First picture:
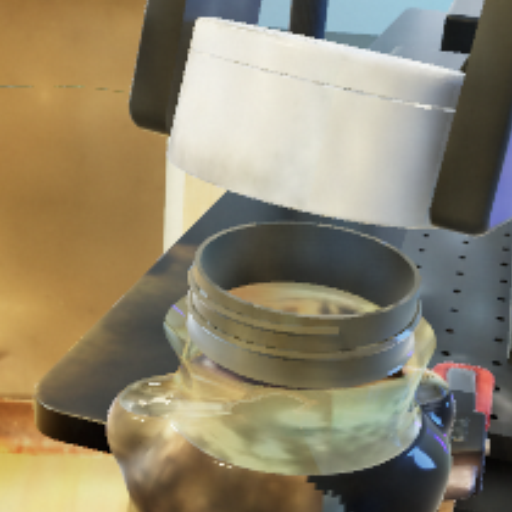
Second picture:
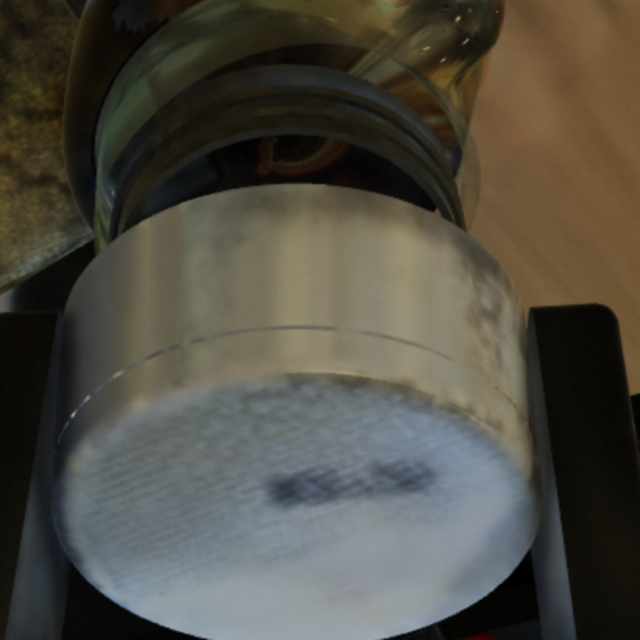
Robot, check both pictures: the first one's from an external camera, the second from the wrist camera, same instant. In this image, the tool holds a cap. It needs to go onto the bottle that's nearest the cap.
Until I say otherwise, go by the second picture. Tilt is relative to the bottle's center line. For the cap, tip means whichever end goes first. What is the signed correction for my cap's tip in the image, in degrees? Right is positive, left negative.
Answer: -2°
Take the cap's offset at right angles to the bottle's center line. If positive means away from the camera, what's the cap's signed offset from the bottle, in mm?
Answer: -1.6 mm
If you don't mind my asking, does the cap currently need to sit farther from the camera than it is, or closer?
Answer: farther
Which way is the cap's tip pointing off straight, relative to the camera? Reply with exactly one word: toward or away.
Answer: toward
